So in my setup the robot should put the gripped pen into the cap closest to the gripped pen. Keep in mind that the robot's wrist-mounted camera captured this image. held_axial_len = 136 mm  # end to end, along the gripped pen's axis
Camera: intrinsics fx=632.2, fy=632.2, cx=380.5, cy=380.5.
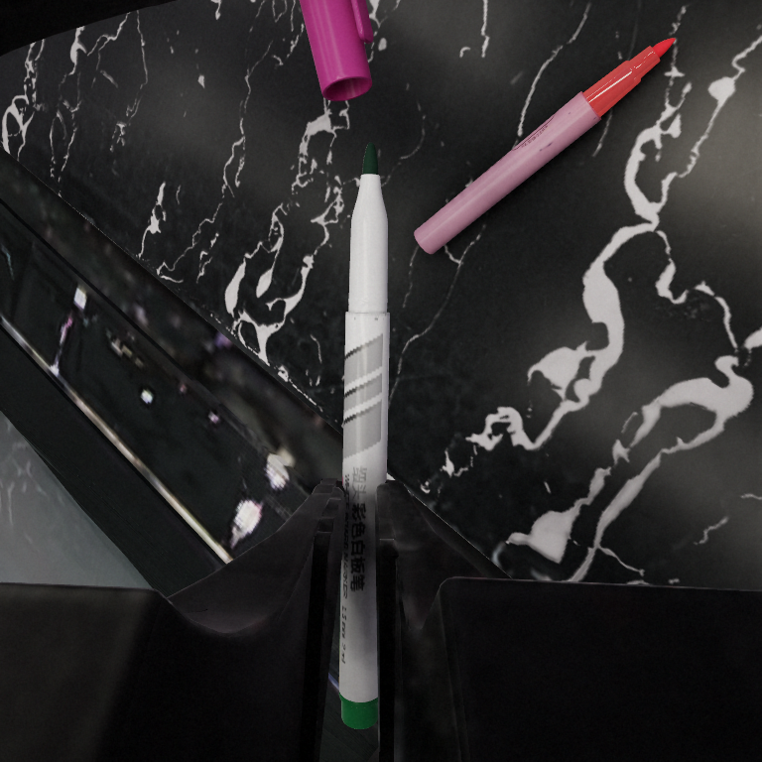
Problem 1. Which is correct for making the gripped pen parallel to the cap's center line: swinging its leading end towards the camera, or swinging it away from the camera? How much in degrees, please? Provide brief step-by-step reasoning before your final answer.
If it were straight, the gripped pen would be seen about 71° from end-on
It's seen about 78° from end-on
Its tail end leans 78 - 71 = 7° away from the camera, so its leading end points towards the camera
Answer: 7° away
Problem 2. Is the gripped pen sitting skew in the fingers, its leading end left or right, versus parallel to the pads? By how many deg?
0°
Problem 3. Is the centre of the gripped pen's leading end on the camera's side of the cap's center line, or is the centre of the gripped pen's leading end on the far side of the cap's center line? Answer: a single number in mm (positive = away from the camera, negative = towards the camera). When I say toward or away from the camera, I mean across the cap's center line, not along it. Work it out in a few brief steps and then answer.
Leading end at (371, 142), cap at (347, 89)
Gap along the axis ≈ 10.9 mm
Pushed straight in, it lands at (359, 91)
Its miss has a component of 5.5 px away from the camera
Scale that way ≈ 2.07 px/mm
Offset = 5.5 / 2.07 = 2.7 mm
Answer: 2.7
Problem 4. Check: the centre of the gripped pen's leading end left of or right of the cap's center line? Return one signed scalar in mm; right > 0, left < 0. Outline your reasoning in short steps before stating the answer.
Leading end at (371, 142), cap at (347, 89)
Gap along the axis ≈ 10.9 mm
Pushed straight in, it lands at (359, 91)
Its miss has a component of 11.4 px right
Scale that way ≈ 4.74 px/mm
Offset = 11.4 / 4.74 = 2.4 mm
Answer: 2.4
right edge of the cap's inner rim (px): (369, 83)
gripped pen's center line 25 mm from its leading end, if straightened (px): (397, 256)
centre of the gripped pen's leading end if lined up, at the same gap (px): (359, 140)
